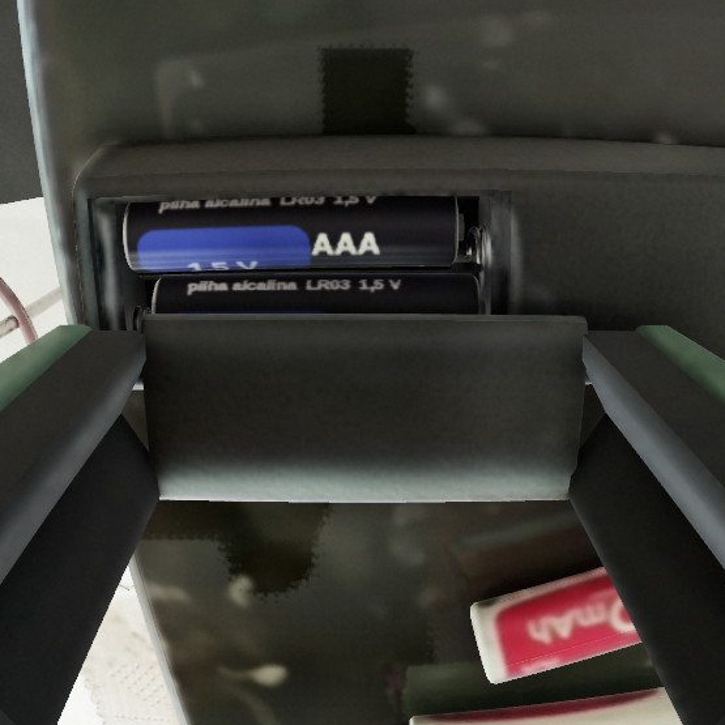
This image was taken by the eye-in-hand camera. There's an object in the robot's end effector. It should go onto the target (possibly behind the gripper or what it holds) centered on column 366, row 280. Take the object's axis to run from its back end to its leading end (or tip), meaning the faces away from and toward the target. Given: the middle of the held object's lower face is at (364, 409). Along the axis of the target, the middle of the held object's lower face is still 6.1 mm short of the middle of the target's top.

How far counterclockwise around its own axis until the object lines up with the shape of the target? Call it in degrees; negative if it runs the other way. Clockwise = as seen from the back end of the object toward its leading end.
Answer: 1
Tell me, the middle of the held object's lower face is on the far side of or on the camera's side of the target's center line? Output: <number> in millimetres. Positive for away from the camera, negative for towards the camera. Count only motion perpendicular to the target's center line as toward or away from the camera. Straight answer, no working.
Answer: 14.8
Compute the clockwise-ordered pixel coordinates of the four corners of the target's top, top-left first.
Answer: (67, 177), (663, 172), (646, 384), (87, 391)
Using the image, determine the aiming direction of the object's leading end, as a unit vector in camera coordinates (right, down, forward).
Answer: [-0.04, -0.30, 0.95]
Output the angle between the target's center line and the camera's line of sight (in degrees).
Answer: 12°
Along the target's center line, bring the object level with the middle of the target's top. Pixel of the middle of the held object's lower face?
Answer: (364, 392)
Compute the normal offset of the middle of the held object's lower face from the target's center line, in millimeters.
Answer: 14.8 mm
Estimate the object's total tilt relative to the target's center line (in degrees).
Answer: 1°
